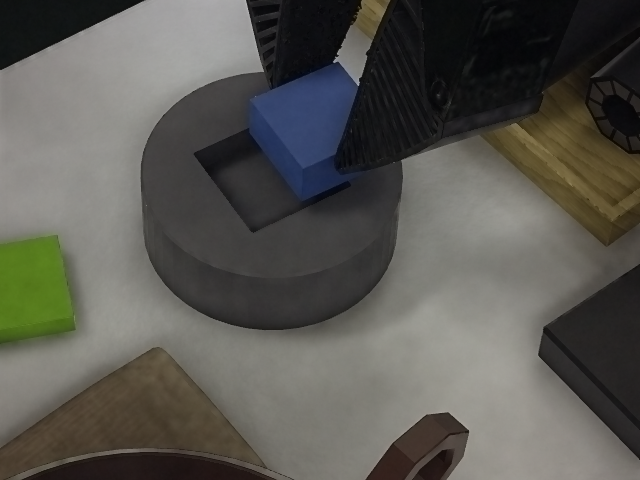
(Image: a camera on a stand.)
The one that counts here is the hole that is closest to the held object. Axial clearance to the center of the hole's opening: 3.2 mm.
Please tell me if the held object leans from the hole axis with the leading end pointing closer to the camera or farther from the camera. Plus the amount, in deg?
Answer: Closer, 1°
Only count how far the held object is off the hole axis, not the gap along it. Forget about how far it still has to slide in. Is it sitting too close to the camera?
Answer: No
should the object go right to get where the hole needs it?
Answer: no
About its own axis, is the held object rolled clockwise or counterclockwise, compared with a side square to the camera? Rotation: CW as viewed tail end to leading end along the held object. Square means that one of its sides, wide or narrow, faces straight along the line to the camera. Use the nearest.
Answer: Counterclockwise
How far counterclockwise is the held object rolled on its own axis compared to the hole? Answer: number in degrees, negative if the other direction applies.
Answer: -1
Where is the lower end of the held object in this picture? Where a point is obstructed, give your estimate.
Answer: (319, 147)
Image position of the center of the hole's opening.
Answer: (272, 169)
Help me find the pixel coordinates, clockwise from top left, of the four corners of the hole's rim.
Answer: (192, 153), (291, 108), (351, 185), (252, 233)
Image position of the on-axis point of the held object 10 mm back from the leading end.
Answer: (320, 119)
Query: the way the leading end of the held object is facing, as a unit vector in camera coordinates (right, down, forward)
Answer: [-0.03, 0.61, 0.79]
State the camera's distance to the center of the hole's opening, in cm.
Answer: 50.3 cm
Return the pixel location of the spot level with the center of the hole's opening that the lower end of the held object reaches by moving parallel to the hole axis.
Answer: (318, 155)
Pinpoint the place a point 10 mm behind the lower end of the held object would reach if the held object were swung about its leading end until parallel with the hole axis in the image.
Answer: (320, 119)
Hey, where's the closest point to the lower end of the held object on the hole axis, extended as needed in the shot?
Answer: (272, 161)
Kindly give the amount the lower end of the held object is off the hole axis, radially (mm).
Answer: 11.7 mm
